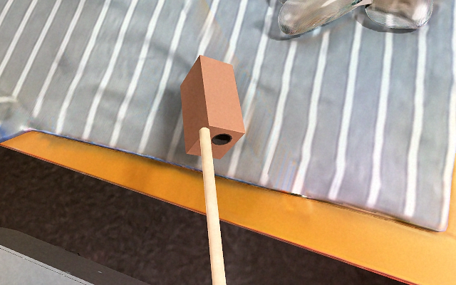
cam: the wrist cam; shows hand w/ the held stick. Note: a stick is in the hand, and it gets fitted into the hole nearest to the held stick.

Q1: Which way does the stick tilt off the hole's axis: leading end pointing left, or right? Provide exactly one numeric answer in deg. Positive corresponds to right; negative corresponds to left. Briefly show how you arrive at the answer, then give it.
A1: Leading end at x=204, y=128
50 mm back along its center line: x=214, y=238
If it were straight, that would be at x=217, y=238
The difference has a component of 2.5 px left
At about 2.7 px/mm, that's 2.5 / 2.7 = 0.9 mm
Its back end leans asin(0.9 / 50) = 1° that way, so its leading end points right
=> 1

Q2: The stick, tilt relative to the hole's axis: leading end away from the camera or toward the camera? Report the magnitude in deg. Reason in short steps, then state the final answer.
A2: If it were straight, the stick would be seen about 55° from end-on
It's seen about 54° from end-on
Its back end leans 55 - 54 = 1° toward the camera, so its leading end points away from the camera
=> away, 1 degree

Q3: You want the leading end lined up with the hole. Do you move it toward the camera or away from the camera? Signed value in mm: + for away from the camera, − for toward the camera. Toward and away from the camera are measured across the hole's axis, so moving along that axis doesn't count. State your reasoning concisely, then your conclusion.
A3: Leading end at x=204, y=128, hole at x=221, y=139
Gap along the axis ≈ 5.8 mm
Pushed straight in, it lands at x=202, y=118
Its miss has a component of 23.2 px toward the camera
Scale that way ≈ 1.2 px/mm
Offset = 23.2 / 1.2 = 19.3 mm
=> 19.3

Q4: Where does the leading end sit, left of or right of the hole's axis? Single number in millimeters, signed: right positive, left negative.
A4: -7.5

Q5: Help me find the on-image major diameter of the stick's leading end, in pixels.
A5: 10 px

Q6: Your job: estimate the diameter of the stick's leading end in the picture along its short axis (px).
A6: 6 px

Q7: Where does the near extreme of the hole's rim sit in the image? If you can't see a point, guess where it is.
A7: x=221, y=134

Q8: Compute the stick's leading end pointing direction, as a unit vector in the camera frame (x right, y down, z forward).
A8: [-0.11, -0.83, 0.55]
